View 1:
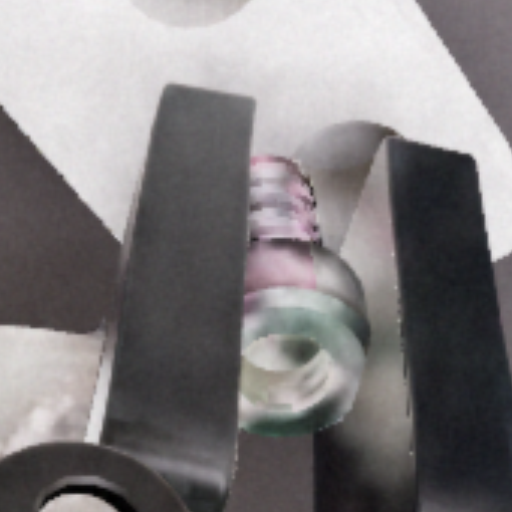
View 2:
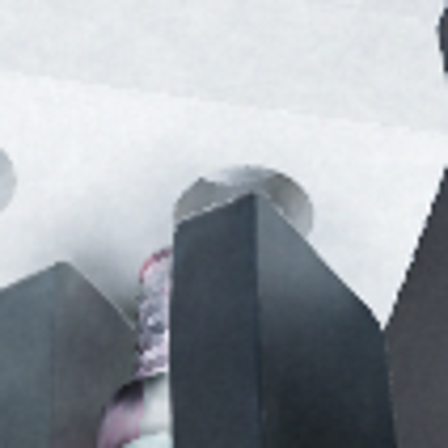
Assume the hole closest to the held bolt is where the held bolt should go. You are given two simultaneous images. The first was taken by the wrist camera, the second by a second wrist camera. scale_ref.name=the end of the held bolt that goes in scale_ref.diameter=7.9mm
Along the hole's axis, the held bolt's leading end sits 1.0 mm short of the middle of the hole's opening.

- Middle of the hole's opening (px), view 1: (352, 179)
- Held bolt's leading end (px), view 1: (267, 196)
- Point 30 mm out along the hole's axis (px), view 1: (413, 430)
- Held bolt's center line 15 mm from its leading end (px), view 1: (277, 300)
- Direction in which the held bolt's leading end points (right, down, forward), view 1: [0.01, -0.48, 0.88]
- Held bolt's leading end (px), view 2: (186, 279)
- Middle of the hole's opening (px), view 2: (243, 219)
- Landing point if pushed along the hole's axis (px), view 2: (186, 271)
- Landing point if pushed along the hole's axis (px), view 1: (266, 189)
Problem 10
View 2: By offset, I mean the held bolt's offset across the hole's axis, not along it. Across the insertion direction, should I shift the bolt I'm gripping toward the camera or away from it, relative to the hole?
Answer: I should shift it toward the camera.
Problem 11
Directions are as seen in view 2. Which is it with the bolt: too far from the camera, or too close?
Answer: Too far from the camera, 5 mm.
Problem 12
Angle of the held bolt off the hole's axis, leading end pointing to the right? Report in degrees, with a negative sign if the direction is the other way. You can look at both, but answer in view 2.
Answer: 2.8
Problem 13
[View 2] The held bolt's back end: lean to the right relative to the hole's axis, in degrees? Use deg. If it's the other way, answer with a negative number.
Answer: -2.8
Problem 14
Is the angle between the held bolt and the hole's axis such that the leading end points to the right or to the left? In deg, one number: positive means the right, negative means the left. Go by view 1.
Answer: 0.9
